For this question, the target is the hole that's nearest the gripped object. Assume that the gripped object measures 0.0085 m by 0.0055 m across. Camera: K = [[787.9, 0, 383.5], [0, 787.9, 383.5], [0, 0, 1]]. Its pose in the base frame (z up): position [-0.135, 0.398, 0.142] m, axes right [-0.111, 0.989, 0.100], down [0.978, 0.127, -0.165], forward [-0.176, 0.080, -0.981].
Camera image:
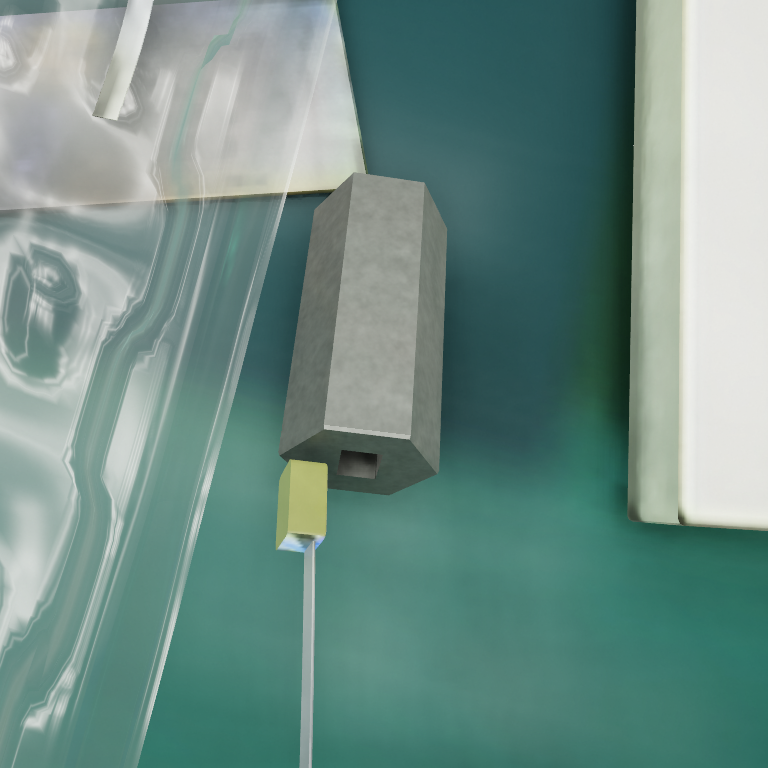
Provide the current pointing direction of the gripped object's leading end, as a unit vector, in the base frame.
[-0.94, -0.09, -0.34]

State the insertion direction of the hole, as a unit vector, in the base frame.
[-0.94, 0.00, -0.35]

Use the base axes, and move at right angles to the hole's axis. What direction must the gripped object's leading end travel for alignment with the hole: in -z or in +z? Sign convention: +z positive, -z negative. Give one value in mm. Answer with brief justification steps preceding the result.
Move right ≈ 8.4 mm, along [-0.01, 1.00, 0.03]
Move away from the camera ≈ 3.3 mm, along [0.35, 0.03, -0.94]
z: 8.4 × 0.03 + 3.3 × -0.94 = -2.8 mm
Answer: -2.8

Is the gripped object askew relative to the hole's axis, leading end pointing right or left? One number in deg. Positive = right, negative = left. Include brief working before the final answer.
Leading end at (303, 470)
30 mm back along its center line: (295, 681)
If it were straight, that would be at (275, 680)
The difference has a component of 19.1 px right
At about 7.68 px/mm, that's 19.1 / 7.68 = 2.5 mm
Its rear end leans asin(2.5 / 30) = 5° that way, so its leading end points left
Answer: -5

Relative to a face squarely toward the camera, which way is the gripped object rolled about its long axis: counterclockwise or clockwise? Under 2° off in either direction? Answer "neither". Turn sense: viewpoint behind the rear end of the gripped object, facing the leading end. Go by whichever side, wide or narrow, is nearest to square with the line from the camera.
Clockwise

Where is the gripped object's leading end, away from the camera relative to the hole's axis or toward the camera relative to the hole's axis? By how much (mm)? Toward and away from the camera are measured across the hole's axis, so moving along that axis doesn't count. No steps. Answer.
3.3 mm toward

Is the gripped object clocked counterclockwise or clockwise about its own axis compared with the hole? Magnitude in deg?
11° clockwise

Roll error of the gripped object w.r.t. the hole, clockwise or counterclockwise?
Clockwise

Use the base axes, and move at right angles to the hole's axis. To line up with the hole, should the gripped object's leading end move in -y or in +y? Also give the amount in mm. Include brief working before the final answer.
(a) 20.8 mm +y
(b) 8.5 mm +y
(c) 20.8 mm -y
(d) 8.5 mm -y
Move right ≈ 8.4 mm, along [-0.01, 1.00, 0.03]
Move away from the camera ≈ 3.3 mm, along [0.35, 0.03, -0.94]
y: 8.4 × 1.0 + 3.3 × 0.03 = 8.5 mm
Answer: b

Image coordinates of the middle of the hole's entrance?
(359, 464)

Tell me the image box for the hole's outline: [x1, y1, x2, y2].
[336, 449, 383, 479]

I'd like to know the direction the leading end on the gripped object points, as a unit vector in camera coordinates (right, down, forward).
[-0.01, -0.87, 0.49]

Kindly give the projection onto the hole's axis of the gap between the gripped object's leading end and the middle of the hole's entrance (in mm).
3.3

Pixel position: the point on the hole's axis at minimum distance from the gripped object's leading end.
(357, 484)

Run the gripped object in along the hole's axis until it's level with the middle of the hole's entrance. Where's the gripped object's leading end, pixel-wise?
(305, 450)
